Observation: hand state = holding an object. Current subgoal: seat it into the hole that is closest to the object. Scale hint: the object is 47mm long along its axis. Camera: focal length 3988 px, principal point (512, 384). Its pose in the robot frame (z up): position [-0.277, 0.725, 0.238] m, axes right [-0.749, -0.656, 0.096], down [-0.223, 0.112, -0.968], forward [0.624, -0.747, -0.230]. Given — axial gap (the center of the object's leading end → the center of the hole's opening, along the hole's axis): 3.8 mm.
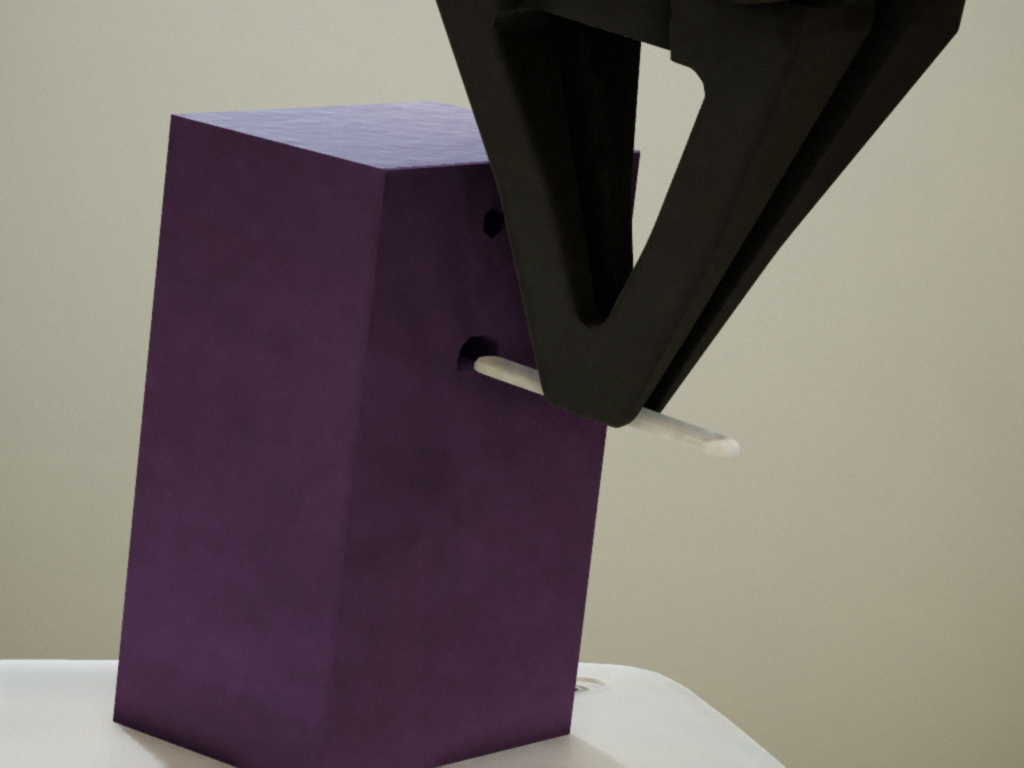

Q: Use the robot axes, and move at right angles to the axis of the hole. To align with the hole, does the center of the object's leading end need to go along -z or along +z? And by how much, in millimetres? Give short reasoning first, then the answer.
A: Move toward the bottom of the picture ≈ -1.1 mm, along [0.00, 0.29, -0.96]
Move to the far side ≈ 4.3 mm, along [0.00, -0.96, -0.29]
z: -1.1 × -0.96 + 4.3 × -0.29 = -0.2 mm
So: 0.2 mm -z
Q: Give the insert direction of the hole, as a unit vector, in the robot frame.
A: [1.00, 0.00, 0.00]
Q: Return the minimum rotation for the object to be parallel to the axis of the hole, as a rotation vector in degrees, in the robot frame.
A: [0, 5, -8]
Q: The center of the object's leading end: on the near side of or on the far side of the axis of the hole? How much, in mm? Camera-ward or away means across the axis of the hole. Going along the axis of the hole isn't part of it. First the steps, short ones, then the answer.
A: Leading end at (478, 359), hole at (478, 352)
Gap along the axis ≈ 3.8 mm
Pushed straight in, it lands at (459, 354)
Its miss has a component of 17.8 px to the near side
Scale that way ≈ 4.12 px/mm
Offset = 17.8 / 4.12 = 4.3 mm
So: 4.3 mm to the near side
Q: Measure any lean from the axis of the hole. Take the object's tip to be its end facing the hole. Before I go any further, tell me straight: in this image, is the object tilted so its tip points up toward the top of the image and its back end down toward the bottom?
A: Yes
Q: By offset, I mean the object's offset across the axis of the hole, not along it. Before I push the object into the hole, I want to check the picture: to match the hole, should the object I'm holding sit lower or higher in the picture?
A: higher
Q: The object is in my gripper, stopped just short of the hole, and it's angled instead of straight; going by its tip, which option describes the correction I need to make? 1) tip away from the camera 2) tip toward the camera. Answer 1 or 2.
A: 1
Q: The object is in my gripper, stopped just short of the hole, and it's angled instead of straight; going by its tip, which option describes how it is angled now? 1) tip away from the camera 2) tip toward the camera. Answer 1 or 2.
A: 2
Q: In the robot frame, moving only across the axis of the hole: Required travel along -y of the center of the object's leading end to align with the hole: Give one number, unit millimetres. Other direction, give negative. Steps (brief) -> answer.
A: Move toward the bottom of the picture ≈ -1.1 mm, along [0.00, 0.29, -0.96]
Move to the far side ≈ 4.3 mm, along [0.00, -0.96, -0.29]
y: -1.1 × 0.29 + 4.3 × -0.96 = -4.4 mm
So: +4.4
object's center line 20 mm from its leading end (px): (586, 397)
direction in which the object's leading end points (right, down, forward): [-0.82, -0.29, 0.50]
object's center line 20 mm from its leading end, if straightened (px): (577, 388)
